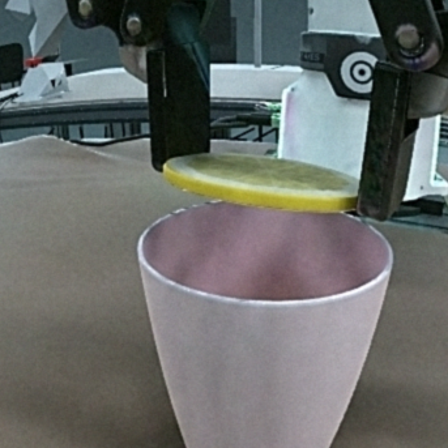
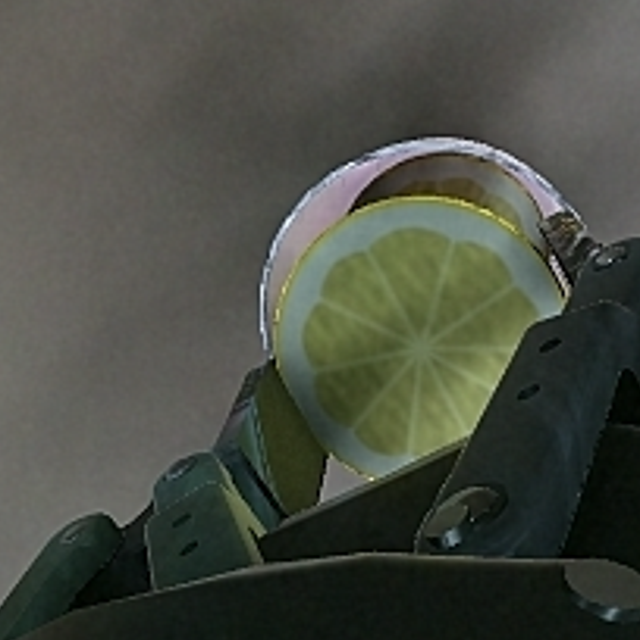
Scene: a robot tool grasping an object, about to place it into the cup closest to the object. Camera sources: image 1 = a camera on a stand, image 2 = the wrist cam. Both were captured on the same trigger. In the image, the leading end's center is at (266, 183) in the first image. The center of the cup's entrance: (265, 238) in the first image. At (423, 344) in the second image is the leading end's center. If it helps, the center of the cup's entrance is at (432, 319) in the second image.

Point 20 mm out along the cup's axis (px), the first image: (267, 172)
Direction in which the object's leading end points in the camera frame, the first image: [-0.08, 0.86, 0.51]
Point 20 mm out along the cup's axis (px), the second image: (425, 352)
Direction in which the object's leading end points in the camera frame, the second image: [0.17, -0.09, 0.98]
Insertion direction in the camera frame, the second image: [0.14, -0.22, 0.97]
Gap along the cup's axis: 16.5 mm
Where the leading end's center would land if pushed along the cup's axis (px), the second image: (429, 318)
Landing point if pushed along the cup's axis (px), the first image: (265, 237)
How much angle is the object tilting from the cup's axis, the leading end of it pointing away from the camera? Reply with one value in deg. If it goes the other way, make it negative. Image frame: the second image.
7.0
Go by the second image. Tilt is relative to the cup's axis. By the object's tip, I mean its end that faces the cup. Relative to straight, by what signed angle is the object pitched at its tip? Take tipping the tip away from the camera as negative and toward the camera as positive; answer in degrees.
-7.0°
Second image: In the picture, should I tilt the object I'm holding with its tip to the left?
Yes
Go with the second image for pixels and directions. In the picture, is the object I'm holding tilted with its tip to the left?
No
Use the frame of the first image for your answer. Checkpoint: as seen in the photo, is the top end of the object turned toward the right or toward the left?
right
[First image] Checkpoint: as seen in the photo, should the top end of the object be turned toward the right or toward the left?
left
